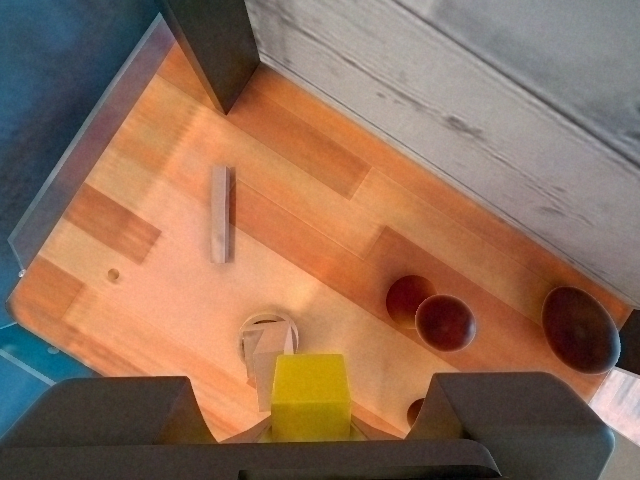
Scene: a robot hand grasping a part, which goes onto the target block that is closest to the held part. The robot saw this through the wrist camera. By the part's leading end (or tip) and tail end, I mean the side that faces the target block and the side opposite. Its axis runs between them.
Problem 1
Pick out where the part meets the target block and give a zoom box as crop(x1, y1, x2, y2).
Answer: crop(190, 280, 390, 480)
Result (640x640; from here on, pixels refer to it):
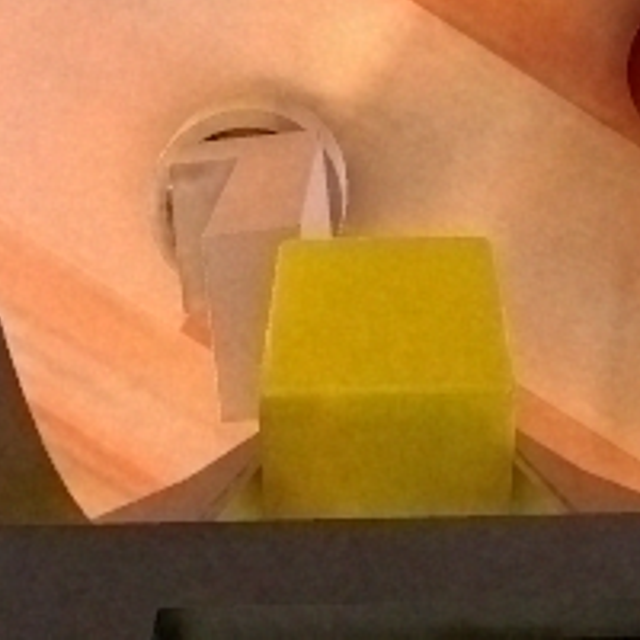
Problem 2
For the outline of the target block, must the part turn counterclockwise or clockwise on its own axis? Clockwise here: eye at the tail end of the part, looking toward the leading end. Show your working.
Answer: Across its leading end, its midline runs from [285, 413] to [487, 409]
Matched to the target block, that would run from [286, 422] to [486, 401]
So it's rolled about 6° clockwise
Answer: Counterclockwise
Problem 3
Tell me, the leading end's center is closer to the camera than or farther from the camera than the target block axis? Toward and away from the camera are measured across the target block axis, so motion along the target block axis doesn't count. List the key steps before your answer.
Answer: Leading end at [386, 411], target block at [257, 324]
Gap along the axis ≈ 11.5 mm
Pushed straight on, it lands at [386, 372]
Its miss has a component of 35.0 px farther from the camera
Scale that way ≈ 6.44 px/mm
Offset = 35.0 / 6.44 = 5.4 mm
Answer: Farther
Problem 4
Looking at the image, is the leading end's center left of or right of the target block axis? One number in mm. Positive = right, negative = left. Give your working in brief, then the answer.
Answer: Leading end at [386, 411], target block at [257, 324]
Gap along the axis ≈ 11.5 mm
Pushed straight on, it lands at [386, 372]
Its miss has a component of 133.4 px right
Scale that way ≈ 6.48 px/mm
Offset = 133.4 / 6.48 = 20.6 mm
Answer: 20.6
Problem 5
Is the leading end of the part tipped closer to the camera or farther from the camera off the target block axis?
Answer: Closer
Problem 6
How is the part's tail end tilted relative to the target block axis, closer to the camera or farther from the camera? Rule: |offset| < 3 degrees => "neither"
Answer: Farther
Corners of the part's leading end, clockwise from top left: [279, 235], [492, 232], [482, 568], [291, 573]
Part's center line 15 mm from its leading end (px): [387, 501]
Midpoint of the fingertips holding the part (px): [378, 451]
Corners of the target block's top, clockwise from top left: [196, 235], [297, 223], [318, 412], [218, 425]
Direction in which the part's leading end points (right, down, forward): [-0.03, -0.29, 0.96]
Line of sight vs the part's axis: 44 degrees
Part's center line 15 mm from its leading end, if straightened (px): [387, 473]
